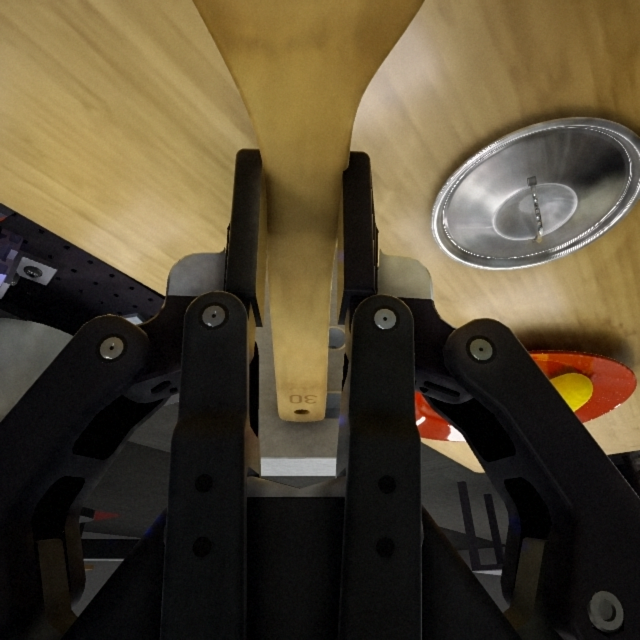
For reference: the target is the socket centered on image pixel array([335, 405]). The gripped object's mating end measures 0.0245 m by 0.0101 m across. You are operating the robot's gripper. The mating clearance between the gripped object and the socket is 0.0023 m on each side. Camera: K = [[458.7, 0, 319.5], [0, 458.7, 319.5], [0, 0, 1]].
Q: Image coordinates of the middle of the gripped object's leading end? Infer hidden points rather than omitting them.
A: (302,414)
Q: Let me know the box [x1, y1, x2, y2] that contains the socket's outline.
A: [308, 393, 362, 418]
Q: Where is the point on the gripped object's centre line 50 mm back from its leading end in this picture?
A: (301,374)
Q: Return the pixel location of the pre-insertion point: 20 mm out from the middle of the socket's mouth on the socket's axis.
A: (337,391)
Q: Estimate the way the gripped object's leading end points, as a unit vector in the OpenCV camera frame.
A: [-0.03, 0.54, 0.84]
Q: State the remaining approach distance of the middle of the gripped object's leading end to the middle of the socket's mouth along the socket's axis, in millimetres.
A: 1 mm
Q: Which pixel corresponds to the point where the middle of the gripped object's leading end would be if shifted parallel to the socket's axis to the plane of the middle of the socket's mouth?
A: (302,415)
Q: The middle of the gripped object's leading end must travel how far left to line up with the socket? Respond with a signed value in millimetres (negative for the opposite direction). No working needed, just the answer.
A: -18
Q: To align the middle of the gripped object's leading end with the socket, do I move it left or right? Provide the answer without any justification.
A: Right
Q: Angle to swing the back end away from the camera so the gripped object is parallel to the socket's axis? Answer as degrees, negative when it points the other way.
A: -0.8
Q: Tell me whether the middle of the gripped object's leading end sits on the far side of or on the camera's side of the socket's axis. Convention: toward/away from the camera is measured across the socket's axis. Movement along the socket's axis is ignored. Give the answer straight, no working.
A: Camera's side
